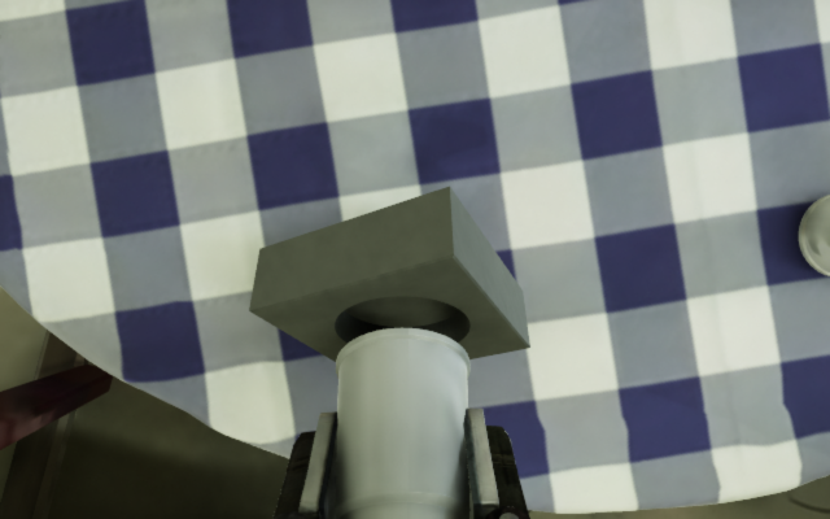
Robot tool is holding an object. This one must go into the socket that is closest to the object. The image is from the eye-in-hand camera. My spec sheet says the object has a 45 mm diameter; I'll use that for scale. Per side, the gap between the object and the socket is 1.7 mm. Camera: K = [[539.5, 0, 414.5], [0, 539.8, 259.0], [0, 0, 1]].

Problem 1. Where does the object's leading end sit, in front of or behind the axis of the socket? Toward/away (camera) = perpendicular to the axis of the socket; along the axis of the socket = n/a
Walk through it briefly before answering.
Leading end at [403, 365], socket at [402, 328]
Gap along the axis ≈ 15.1 mm
Pushed straight in, it lands at [403, 325]
Its miss has a component of 3.7 px toward the viewer
Scale that way ≈ 1.22 px/mm
Offset = 3.7 / 1.22 = 3.0 mm
So: in front
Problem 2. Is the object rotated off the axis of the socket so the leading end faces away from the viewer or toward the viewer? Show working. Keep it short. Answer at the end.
If it were straight, the object would be seen about 69° from end-on
It's seen about 59° from end-on
Its tail end leans 69 - 59 = 10° toward the viewer, so its leading end points away from the viewer
So: away
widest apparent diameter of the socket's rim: 135 px
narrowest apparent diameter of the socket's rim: 59 px
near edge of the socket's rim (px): [402, 296]
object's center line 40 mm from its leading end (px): [402, 486]
